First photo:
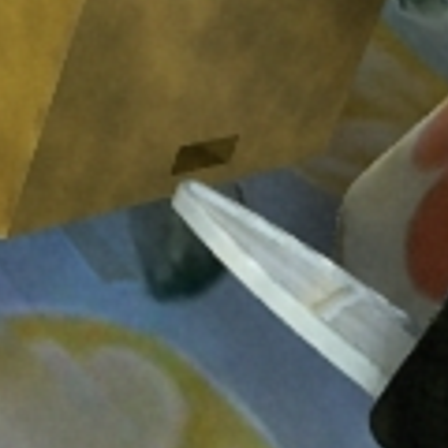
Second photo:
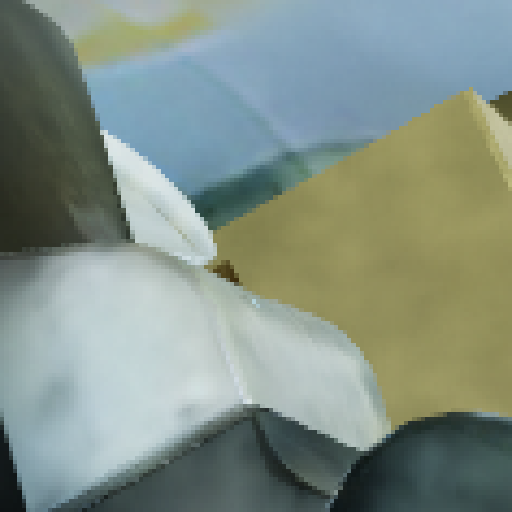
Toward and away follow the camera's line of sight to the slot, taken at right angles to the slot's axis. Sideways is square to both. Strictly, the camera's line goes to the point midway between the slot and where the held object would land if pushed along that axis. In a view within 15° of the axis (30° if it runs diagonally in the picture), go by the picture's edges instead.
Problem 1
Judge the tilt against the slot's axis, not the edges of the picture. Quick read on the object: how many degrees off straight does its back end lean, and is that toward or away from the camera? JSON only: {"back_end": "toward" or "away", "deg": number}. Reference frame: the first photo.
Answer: {"back_end": "away", "deg": 5}
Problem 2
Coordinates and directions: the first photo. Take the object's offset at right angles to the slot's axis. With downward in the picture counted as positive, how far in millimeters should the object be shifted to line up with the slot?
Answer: -5 mm
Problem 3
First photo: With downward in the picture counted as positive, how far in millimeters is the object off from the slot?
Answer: +5 mm
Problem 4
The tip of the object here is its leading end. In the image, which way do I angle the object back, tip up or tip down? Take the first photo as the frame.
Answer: Tip down
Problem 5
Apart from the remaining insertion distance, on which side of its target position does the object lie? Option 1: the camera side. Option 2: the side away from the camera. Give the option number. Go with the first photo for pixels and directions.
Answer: 1
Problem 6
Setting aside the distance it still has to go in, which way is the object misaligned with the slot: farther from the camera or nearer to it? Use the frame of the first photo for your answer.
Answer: Nearer
